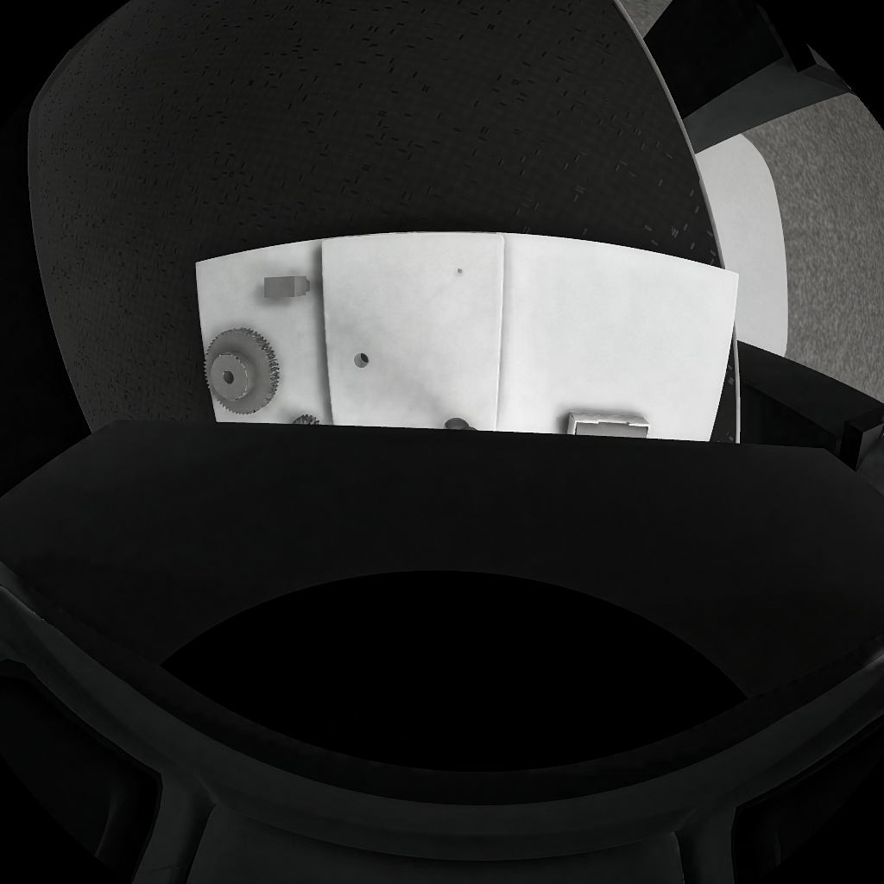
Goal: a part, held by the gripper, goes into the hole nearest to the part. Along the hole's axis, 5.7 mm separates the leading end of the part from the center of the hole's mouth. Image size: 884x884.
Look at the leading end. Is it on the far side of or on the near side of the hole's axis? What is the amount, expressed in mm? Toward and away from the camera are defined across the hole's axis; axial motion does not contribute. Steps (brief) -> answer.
Leading end at [468, 439], hole at [456, 430]
Gap along the axis ≈ 5.7 mm
Pushed straight in, it lands at [468, 435]
Its miss has a component of 3.4 px to the far side
Scale that way ≈ 1.47 px/mm
Offset = 3.4 / 1.47 = 2.3 mm
Answer: far side, 2.3 mm

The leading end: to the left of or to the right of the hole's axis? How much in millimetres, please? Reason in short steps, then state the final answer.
Leading end at [468, 439], hole at [456, 430]
Gap along the axis ≈ 5.7 mm
Pushed straight in, it lands at [468, 435]
Its miss has a component of 12.8 px right
Scale that way ≈ 1.6 px/mm
Offset = 12.8 / 1.6 = 8.0 mm
Answer: right, 8.0 mm
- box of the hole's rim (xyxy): [443, 418, 469, 442]
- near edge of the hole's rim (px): [457, 417]
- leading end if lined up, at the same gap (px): [455, 434]
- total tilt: 8°
